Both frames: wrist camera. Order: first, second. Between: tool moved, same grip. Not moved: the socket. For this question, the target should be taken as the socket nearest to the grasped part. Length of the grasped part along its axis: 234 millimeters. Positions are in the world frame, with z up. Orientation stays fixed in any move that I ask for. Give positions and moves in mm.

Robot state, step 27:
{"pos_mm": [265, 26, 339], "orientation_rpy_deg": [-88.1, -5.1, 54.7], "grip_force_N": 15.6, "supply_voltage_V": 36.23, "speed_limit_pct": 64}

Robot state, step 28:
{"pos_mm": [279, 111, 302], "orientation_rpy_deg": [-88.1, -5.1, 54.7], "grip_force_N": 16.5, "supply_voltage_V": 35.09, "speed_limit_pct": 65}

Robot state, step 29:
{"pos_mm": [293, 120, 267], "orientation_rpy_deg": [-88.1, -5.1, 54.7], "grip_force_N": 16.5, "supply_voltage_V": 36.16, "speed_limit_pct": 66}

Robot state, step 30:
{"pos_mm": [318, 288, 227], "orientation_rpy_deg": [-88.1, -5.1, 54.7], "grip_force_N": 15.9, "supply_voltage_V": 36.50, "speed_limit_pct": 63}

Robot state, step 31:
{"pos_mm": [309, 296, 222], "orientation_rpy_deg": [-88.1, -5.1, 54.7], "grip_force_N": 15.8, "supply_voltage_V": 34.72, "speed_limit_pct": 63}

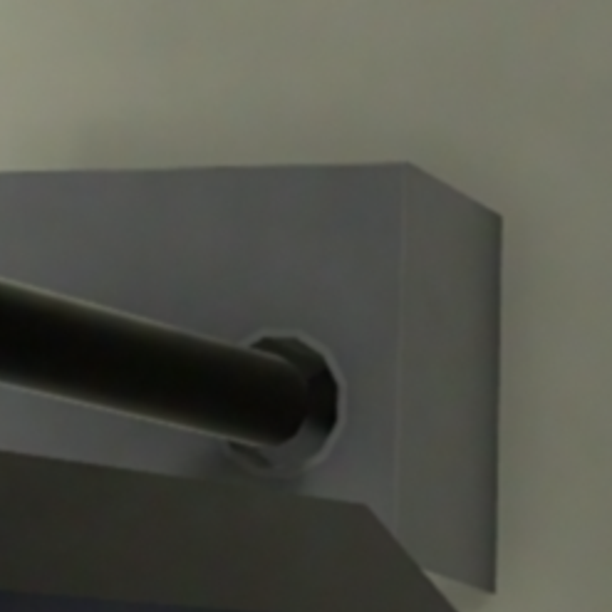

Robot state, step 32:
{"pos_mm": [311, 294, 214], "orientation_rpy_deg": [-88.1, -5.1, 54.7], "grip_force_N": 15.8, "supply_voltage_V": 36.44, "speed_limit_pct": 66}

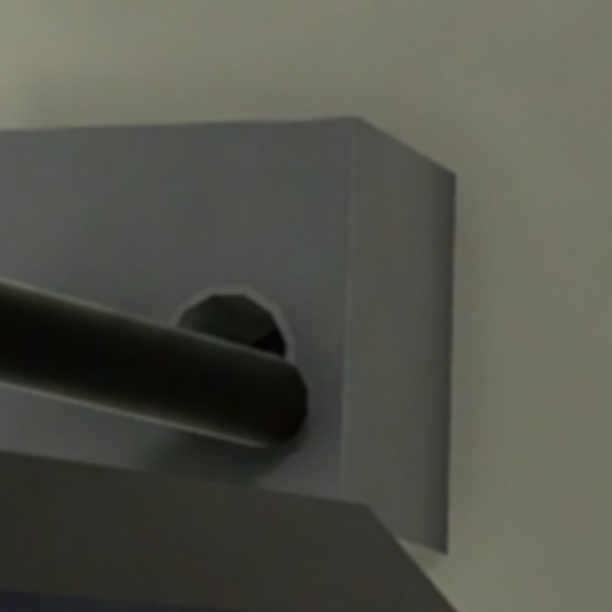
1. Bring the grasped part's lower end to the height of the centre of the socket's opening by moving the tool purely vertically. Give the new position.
[311, 294, 211]
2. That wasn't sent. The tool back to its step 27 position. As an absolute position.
[265, 26, 339]
